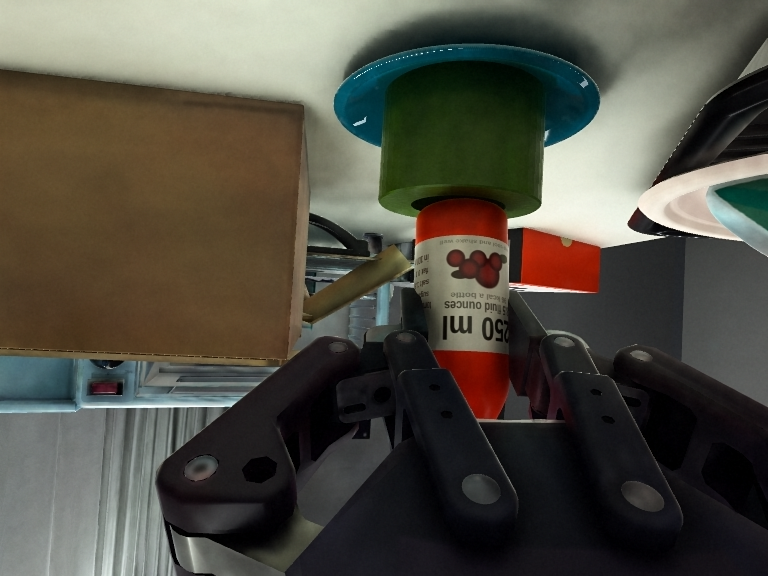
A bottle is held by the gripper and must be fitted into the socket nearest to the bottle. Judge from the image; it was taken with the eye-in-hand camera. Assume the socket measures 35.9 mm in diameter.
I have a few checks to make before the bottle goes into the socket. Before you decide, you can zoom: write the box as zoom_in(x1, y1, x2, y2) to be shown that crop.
zoom_in(350, 140, 610, 400)
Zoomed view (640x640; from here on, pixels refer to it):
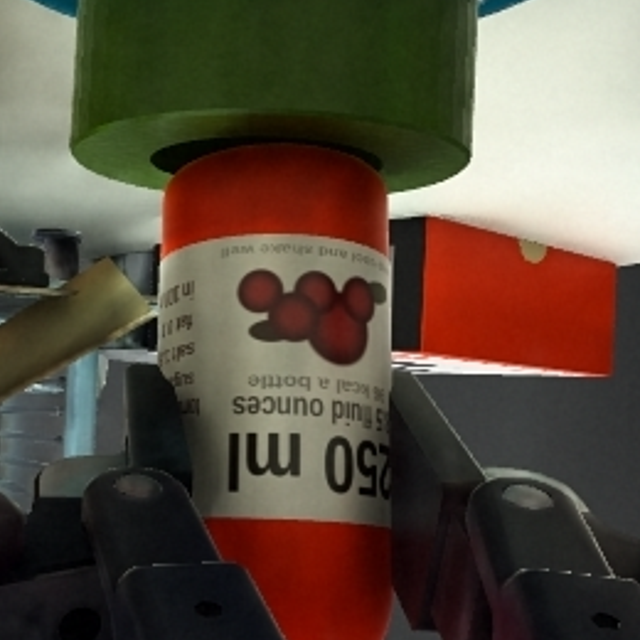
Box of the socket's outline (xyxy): [150, 136, 382, 187]
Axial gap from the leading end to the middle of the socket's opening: 3 mm
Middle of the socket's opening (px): (264, 164)
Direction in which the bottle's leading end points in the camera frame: [0.04, -0.98, 0.20]
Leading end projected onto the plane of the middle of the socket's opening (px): (274, 159)
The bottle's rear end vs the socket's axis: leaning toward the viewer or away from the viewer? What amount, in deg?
Toward, 10°
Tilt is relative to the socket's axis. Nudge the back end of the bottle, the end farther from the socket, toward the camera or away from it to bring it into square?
Away from it
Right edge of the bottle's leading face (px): (380, 177)
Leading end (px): (273, 178)
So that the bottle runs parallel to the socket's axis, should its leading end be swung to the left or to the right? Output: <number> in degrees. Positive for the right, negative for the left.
+2
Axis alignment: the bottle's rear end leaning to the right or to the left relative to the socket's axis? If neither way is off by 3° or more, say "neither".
neither
